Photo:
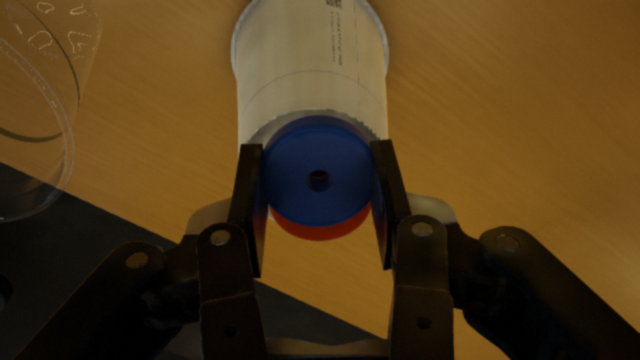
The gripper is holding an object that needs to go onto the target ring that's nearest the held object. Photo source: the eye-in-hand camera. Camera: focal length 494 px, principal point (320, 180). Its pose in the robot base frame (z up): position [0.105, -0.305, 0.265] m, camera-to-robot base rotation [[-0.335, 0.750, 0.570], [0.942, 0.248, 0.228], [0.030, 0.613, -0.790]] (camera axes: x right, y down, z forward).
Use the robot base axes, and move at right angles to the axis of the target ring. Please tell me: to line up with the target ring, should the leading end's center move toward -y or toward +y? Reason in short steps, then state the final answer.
Move to the right ≈ 0.2 mm, along [-0.37, 0.93, 0.00]
Move away from the viewer ≈ 21.5 mm, along [0.93, 0.37, 0.00]
y: 0.2 × 0.93 + 21.5 × 0.37 = 8.1 mm
Final answer: +y
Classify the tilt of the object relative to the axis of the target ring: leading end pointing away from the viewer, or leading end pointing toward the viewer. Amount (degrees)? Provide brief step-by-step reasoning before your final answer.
If it were straight, the object would be seen about 36° from end-on
It's seen about 30° from end-on
Its tail end leans 36 - 30 = 6° toward the viewer, so its leading end points away from the viewer
Final answer: away, 6°
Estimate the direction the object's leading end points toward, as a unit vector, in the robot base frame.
[0.10, 0.03, -0.99]
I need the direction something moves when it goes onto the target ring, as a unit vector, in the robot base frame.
[0.00, 0.00, -1.00]
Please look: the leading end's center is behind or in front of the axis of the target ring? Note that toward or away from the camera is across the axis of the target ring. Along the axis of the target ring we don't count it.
in front
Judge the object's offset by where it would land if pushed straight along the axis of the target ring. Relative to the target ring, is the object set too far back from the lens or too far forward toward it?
Too far forward toward the lens, 21.5 mm.
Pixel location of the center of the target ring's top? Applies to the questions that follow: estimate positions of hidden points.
(320, 206)
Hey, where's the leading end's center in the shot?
(318, 165)
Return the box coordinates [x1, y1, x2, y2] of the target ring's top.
[269, 165, 371, 242]
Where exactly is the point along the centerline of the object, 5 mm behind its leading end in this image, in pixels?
(318, 173)
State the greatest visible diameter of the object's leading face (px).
113 px
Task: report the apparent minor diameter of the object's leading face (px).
98 px
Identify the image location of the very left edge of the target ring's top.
(269, 208)
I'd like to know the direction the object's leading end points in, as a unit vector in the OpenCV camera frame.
[-0.03, -0.53, 0.85]
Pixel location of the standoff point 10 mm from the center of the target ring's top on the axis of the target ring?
(321, 225)
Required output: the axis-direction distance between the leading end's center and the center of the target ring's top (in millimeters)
4.2 mm
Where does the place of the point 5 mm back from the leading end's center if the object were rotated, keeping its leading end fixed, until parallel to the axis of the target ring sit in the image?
(318, 174)
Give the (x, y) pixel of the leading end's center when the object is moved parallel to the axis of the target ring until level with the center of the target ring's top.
(317, 158)
